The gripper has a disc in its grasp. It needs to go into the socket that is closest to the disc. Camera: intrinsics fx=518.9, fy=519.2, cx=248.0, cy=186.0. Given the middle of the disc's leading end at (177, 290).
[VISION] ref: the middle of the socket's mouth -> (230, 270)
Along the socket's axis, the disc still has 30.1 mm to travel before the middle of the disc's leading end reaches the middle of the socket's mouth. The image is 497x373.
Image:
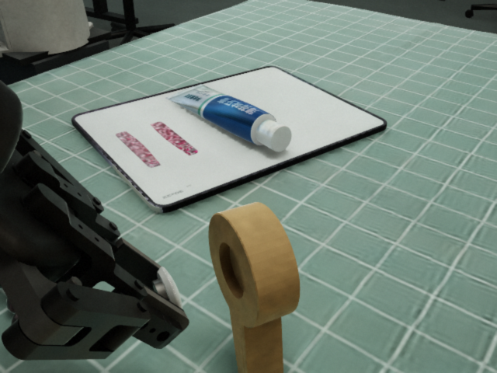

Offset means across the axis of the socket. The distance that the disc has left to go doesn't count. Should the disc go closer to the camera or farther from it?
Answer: Closer
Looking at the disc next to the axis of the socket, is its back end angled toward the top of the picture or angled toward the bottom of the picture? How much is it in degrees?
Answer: 4° down
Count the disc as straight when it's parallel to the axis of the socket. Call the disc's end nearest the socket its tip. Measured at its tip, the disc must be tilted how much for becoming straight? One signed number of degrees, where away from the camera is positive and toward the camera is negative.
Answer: +5°
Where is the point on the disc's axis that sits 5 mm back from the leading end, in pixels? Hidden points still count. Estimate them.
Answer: (168, 294)
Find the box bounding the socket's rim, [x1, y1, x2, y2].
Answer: [219, 242, 243, 298]
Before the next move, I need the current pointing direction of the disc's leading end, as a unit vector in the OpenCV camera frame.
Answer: [0.89, -0.32, 0.31]
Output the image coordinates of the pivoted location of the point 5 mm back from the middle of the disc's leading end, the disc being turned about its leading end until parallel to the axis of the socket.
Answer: (168, 293)
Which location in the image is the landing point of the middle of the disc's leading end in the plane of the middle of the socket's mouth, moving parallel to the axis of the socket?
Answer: (229, 273)
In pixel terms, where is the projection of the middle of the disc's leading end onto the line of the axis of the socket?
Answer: (178, 287)
